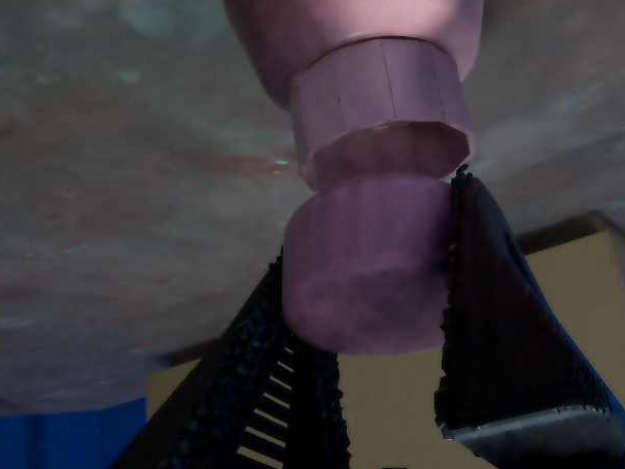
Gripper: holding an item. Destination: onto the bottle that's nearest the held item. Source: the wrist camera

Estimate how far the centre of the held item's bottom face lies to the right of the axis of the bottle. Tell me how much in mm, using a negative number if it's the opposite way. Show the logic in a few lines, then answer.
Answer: Leading end at [384, 231], bottle at [388, 163]
Gap along the axis ≈ 16.9 mm
Pushed straight on, it lands at [374, 174]
Its miss has a component of 15.5 px left
Scale that way ≈ 3.67 px/mm
Offset = 15.5 / 3.67 = 4.2 mm
=> -4.2

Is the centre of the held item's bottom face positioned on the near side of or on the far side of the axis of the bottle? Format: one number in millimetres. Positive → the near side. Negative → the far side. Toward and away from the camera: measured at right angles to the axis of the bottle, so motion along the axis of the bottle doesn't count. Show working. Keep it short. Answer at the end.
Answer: Leading end at [384, 231], bottle at [388, 163]
Gap along the axis ≈ 16.9 mm
Pushed straight on, it lands at [374, 174]
Its miss has a component of 7.9 px to the far side
Scale that way ≈ 1.55 px/mm
Offset = 7.9 / 1.55 = 5.1 mm
=> -5.1

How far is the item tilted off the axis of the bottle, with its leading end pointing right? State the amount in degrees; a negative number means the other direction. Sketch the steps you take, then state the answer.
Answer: Leading end at [384, 231]
20 mm back along its center line: [391, 298]
If it were straight, that would be at [398, 304]
The difference has a component of 5.4 px left
At about 3.95 px/mm, that's 5.4 / 3.95 = 1.4 mm
Its back end leans asin(1.4 / 20) = 4° that way, so its leading end points right
=> 4

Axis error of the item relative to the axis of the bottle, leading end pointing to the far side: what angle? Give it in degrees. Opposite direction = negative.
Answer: 14

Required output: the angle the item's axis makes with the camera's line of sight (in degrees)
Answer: 57

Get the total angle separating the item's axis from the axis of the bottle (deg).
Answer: 15
